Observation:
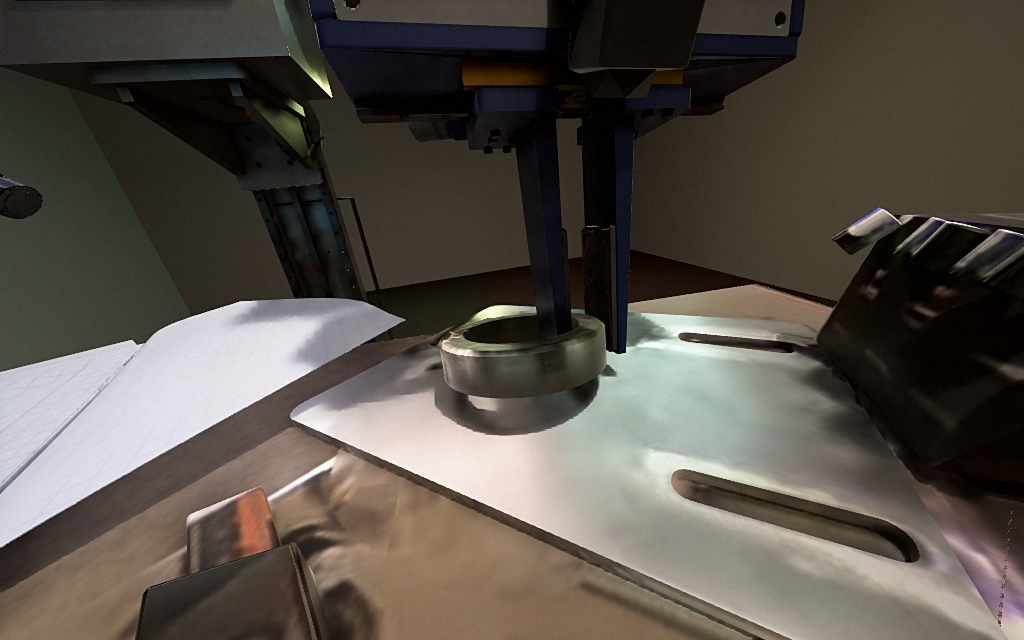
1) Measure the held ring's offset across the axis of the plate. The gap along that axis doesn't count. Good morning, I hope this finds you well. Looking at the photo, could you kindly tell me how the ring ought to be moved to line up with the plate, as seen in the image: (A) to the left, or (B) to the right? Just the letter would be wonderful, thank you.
B
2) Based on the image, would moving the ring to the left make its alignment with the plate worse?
Yes
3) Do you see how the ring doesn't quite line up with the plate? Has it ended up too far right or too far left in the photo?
It's ended up too far left.
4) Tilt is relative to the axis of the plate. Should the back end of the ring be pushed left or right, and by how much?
Right, 2°
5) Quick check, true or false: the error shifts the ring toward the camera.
True
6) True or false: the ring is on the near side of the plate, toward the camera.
True
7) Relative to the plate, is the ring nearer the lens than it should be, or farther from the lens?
Nearer
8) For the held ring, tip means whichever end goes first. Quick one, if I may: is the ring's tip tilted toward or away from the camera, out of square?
Toward
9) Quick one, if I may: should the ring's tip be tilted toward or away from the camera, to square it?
Away
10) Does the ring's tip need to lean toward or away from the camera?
It needs to lean away from the camera.
